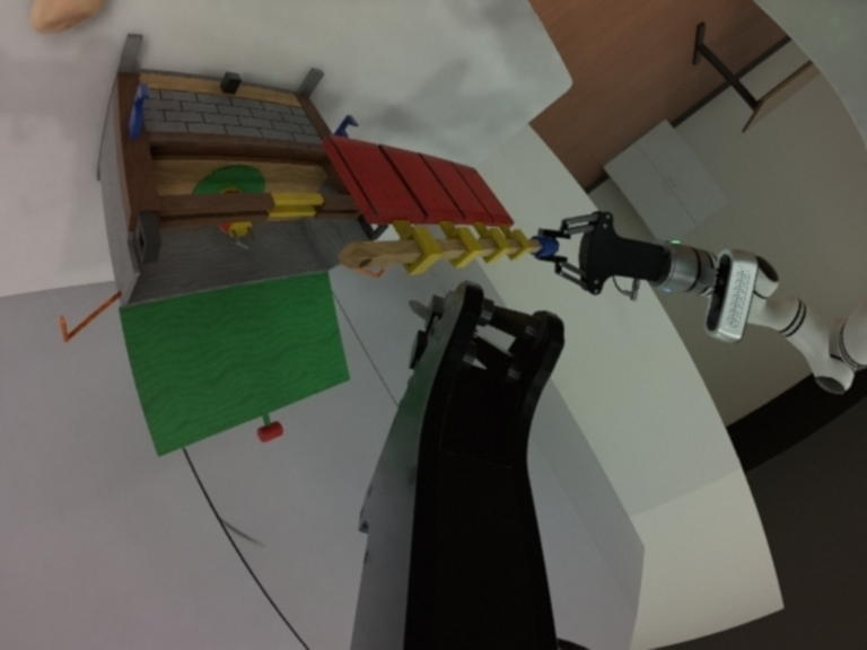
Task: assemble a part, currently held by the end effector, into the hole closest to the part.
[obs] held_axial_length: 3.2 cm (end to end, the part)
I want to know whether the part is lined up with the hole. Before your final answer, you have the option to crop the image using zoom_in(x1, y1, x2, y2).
zoom_in(320, 220, 460, 360)
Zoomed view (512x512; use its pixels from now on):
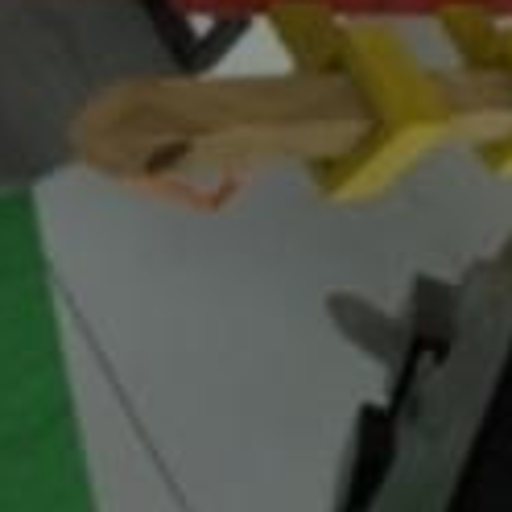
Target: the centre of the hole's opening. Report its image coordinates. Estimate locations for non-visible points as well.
[167, 155]
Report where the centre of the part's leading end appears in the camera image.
[330, 299]
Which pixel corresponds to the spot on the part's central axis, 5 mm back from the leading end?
[359, 321]
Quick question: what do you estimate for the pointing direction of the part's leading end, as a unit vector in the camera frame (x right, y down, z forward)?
[-0.72, -0.54, 0.43]
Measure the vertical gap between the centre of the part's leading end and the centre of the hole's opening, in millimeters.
26.8 mm
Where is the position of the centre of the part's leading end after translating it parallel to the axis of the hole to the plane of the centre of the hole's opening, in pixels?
[221, 119]
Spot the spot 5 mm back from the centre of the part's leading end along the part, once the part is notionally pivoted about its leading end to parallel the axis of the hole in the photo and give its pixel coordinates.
[351, 334]
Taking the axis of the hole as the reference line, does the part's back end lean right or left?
Right
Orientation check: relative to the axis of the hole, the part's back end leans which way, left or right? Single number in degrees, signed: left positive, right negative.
-19
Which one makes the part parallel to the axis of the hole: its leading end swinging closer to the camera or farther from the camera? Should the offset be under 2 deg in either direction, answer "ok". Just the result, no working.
Closer
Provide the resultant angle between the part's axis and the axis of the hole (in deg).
26 deg
